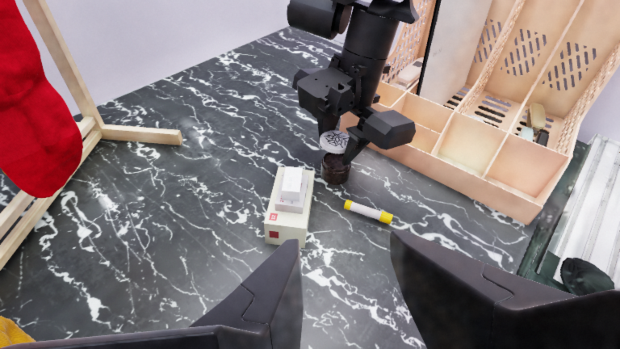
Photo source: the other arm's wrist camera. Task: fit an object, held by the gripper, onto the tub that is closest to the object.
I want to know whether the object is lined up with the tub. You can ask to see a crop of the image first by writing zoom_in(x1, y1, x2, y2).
zoom_in(280, 110, 380, 210)
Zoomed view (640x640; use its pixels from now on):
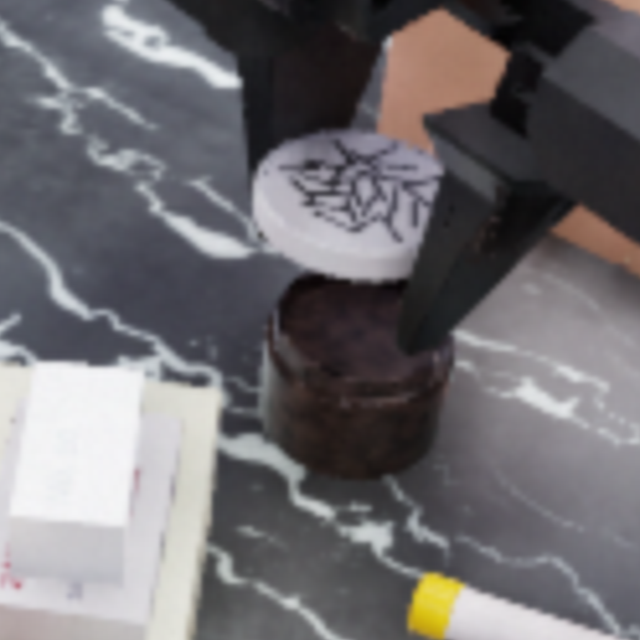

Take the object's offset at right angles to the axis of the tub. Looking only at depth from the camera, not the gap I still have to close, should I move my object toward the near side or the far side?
Toward the near side.

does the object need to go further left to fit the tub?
no

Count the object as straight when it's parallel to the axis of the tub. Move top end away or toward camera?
toward

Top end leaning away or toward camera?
away
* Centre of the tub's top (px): [363, 319]
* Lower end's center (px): [357, 218]
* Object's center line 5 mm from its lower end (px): [359, 200]
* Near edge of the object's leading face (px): [347, 281]
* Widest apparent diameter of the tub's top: 176 px
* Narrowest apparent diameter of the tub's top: 119 px
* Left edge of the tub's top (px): [275, 306]
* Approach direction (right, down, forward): [-0.05, 0.70, 0.71]
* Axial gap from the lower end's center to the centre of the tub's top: 27.3 mm
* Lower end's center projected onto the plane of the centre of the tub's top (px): [344, 305]
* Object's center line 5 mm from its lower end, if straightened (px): [359, 201]
